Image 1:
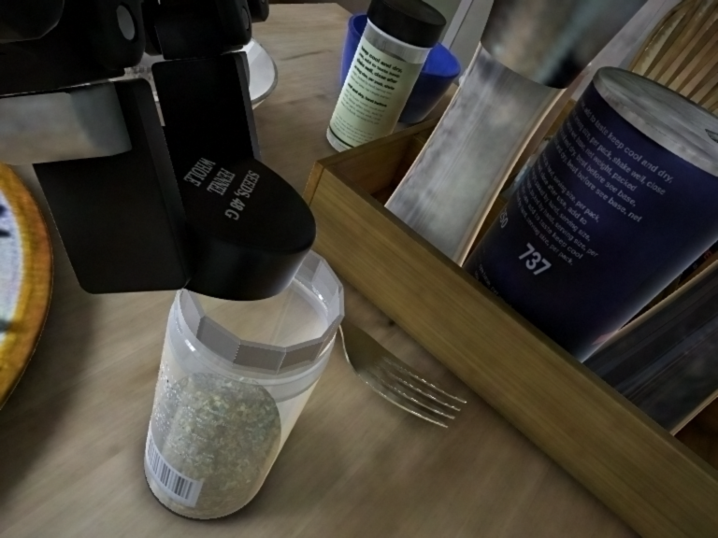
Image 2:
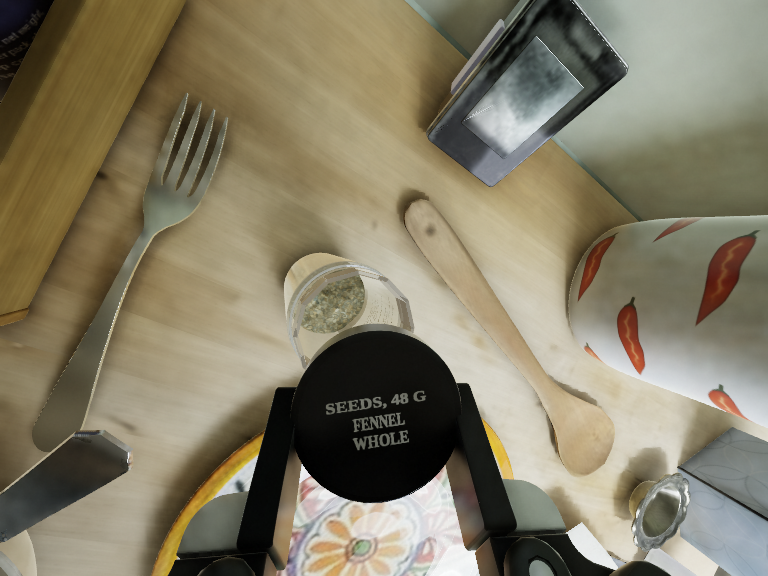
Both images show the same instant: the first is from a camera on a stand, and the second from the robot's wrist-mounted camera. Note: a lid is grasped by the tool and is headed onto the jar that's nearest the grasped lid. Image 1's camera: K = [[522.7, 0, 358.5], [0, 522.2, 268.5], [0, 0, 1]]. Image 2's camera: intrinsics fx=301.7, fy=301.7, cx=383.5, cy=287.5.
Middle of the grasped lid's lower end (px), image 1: (203, 231)
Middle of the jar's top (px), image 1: (269, 284)
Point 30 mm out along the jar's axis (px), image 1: (302, 193)
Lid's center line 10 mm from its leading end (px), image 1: (219, 196)
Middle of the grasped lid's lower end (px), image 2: (375, 399)
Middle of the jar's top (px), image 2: (357, 332)
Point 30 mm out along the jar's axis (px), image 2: (387, 367)
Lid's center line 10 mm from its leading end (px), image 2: (377, 412)
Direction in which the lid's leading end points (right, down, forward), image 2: [-0.09, -0.01, 1.00]
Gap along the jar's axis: 11.2 mm
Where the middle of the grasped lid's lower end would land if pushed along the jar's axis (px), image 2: (365, 383)
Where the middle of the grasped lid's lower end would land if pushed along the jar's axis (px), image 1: (196, 263)
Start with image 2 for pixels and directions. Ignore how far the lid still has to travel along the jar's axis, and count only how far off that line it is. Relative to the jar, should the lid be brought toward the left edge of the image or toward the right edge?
It should be brought toward the left edge.
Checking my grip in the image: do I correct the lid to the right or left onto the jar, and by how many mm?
Left, 2.6 mm
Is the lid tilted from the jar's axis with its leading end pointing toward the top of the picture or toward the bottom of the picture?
Down
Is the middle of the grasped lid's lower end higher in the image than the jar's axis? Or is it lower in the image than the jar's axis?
Lower
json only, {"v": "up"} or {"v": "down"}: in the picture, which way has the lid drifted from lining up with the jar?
{"v": "down"}
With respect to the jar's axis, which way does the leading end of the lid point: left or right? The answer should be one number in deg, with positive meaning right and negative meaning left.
+13
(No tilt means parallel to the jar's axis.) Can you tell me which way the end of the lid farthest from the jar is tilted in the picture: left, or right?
Left
